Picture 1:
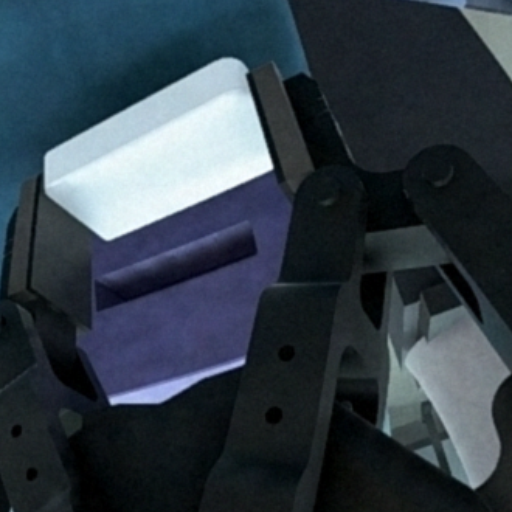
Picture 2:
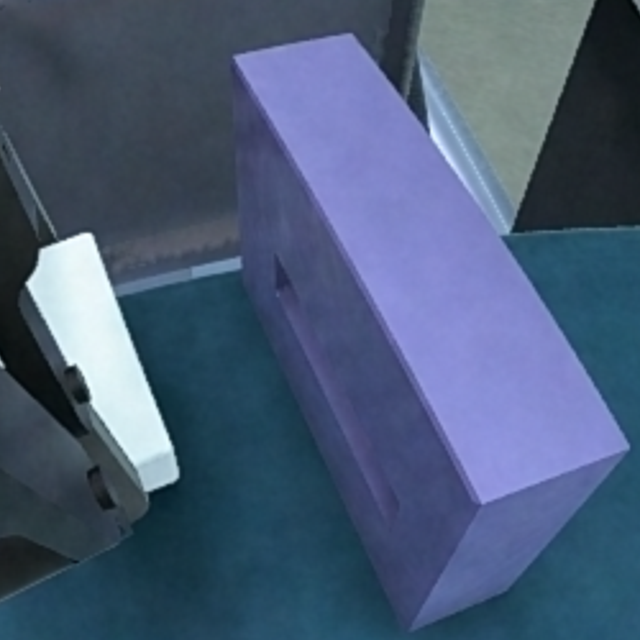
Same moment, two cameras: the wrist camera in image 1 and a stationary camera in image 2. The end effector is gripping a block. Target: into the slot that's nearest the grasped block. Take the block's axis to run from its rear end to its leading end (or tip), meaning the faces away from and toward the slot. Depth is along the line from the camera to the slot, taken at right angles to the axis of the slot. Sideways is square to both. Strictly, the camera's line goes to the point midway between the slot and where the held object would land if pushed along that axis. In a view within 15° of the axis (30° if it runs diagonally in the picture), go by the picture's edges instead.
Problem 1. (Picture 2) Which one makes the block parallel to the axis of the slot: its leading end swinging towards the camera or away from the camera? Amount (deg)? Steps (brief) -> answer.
If it were straight, the block would be seen about 89° from end-on
It's seen about 87° from end-on
Its rear end leans 89 - 87 = 2° towards the camera, so its leading end points away from the camera
=> towards, 2 deg

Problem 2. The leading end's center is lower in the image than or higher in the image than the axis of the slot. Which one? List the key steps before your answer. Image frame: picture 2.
Leading end at [131, 345], slot at [330, 384]
Gap along the axis ≈ 31.2 mm
Pushed straight in, it lands at [283, 294]
Its miss has a component of 99.3 px up in the image
Scale that way ≈ 5.23 px/mm
Offset = 99.3 / 5.23 = 19.0 mm
=> higher

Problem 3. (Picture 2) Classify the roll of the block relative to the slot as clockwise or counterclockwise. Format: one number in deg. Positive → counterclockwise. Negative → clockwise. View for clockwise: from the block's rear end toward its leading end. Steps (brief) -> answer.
Across its leading end, its midline runs from [95, 248] to [178, 465]
Matched to the slot, that would run from [95, 247] to [178, 466]
So it's rolled about 1° counterclockwise
=> 1

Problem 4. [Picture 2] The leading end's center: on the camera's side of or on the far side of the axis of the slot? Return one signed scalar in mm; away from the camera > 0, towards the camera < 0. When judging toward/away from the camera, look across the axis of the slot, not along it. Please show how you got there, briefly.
Picture 2: leading end at [131, 345], slot at [330, 384]
Picture 1: leading end at [193, 186], slot at [170, 268]
Let g be the gap along the axis, d the offset away from picture 2's camera, and s the offset downward in picture 2
s ≈ -19.0 mm
In picture 2 it looks 33.4 mm out along the axis: 0.97 g + 0.24 d + 0.02 s = 33.4
In picture 1 it looks -20.4 mm across the axis (down is positive): -0.92 d + 0.38 s = -20.4
Solving: g = 31.3 mm, d = 14.3 mm
=> 14.3

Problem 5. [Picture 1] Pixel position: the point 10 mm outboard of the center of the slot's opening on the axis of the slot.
[155, 255]

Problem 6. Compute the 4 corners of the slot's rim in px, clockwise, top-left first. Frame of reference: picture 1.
[94, 278], [249, 219], [258, 254], [96, 312]

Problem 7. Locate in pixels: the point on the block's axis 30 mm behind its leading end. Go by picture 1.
[134, 123]

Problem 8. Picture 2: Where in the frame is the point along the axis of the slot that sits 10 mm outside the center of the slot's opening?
[278, 401]

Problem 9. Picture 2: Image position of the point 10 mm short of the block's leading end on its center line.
[82, 364]

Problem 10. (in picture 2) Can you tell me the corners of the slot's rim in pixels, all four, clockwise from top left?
[275, 251], [400, 504], [391, 532], [275, 291]

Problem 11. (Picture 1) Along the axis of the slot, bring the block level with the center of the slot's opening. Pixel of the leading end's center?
[238, 236]

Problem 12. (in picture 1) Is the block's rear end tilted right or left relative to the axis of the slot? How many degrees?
left, 1 deg
